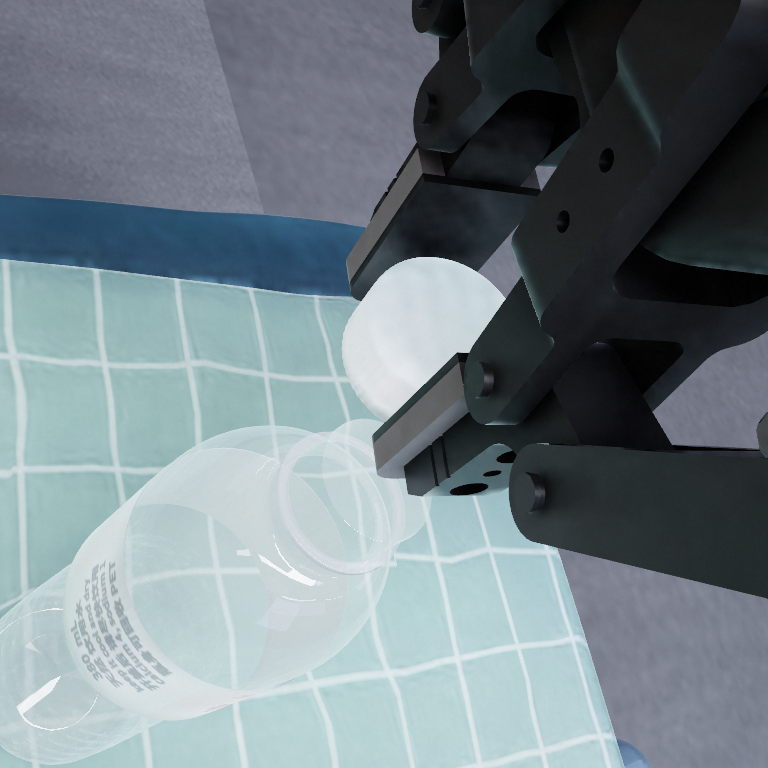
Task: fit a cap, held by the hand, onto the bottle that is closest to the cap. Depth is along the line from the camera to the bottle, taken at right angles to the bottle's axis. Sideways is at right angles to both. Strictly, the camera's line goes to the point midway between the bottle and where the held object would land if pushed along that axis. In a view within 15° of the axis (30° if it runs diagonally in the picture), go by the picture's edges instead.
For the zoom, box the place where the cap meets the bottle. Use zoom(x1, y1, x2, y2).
zoom(190, 180, 620, 610)
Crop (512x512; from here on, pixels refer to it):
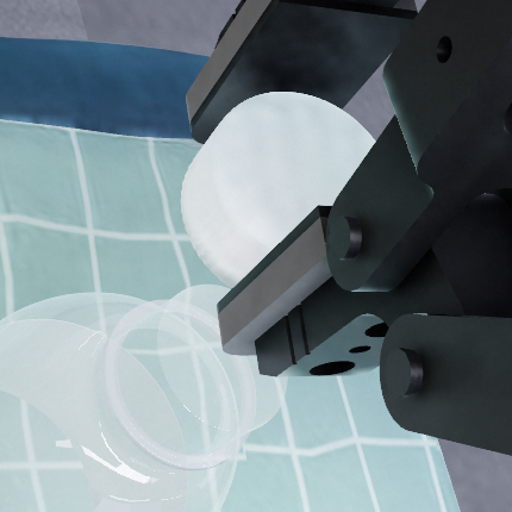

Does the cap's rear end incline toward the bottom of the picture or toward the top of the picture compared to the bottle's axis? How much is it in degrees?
7° up

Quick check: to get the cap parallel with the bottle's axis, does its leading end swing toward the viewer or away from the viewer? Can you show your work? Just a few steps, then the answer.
Leading end at (272, 217)
10 mm back along its center line: (298, 187)
If it were straight, that would be at (311, 188)
The difference has a component of 8.7 px toward the viewer
At about 4.47 px/mm, that's 8.7 / 4.47 = 1.9 mm
Its rear end leans asin(1.9 / 10) = 11° that way, so its leading end points away from the viewer
Answer: Toward
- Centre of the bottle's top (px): (225, 355)
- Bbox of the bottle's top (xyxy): [157, 284, 288, 431]
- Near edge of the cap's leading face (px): (203, 264)
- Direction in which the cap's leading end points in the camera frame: [-0.36, 0.43, 0.83]
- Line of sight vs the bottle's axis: 40°
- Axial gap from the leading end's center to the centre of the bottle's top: 22.4 mm
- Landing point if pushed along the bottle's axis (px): (195, 274)
